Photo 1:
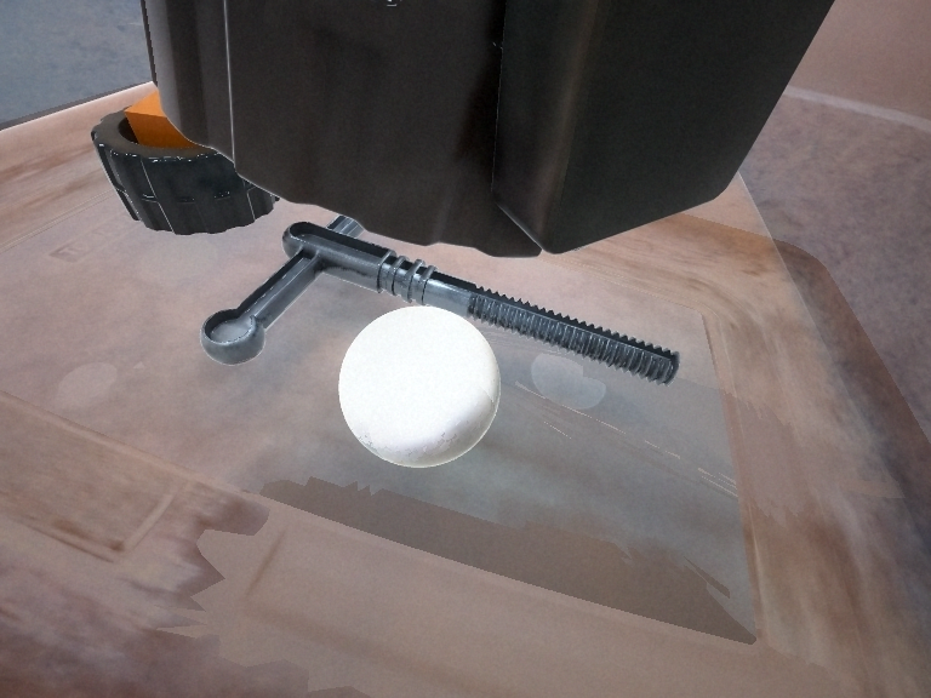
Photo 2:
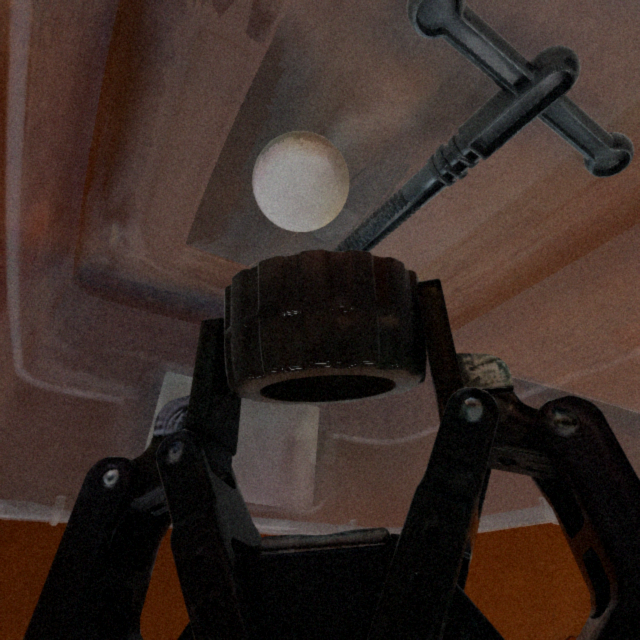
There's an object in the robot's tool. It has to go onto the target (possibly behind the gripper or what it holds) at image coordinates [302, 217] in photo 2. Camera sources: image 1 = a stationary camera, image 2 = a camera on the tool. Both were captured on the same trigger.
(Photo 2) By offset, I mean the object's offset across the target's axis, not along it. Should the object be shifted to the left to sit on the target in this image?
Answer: Yes
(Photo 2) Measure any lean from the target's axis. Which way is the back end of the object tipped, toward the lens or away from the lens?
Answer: Away from the lens
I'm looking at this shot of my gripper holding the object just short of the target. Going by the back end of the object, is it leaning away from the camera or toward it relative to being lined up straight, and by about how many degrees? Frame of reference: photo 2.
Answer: Away from the camera, 14°
